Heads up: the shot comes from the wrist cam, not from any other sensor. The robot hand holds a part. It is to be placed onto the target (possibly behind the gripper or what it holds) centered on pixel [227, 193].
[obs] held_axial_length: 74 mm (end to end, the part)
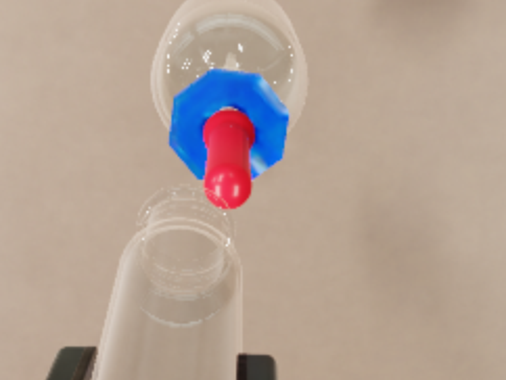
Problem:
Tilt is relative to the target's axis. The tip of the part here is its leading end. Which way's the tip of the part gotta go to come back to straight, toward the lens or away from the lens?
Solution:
Away
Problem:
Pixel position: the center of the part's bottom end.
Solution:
(186, 225)
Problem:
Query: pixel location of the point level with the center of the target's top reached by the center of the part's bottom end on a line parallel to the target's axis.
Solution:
(190, 196)
